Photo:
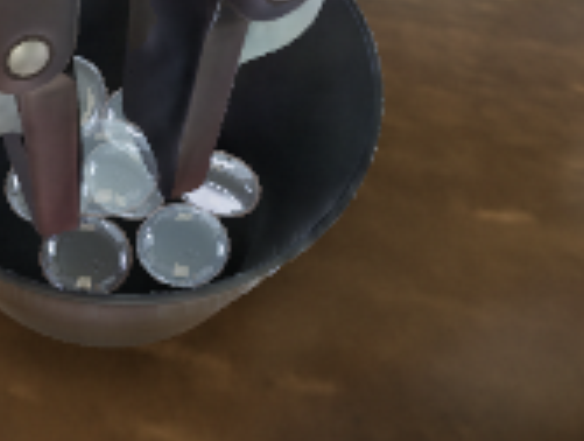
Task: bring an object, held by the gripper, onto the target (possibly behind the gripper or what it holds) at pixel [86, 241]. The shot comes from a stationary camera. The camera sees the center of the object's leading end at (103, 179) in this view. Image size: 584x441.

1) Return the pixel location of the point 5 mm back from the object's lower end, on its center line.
(103, 160)
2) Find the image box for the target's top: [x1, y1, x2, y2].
[58, 217, 114, 266]
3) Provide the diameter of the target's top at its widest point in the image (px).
57 px
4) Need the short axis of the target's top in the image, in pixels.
48 px
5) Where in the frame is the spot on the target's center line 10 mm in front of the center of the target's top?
(88, 214)
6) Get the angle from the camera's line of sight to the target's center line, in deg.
31.3 degrees
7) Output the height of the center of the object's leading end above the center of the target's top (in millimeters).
22.7 mm
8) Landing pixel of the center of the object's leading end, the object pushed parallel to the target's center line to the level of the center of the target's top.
(96, 247)
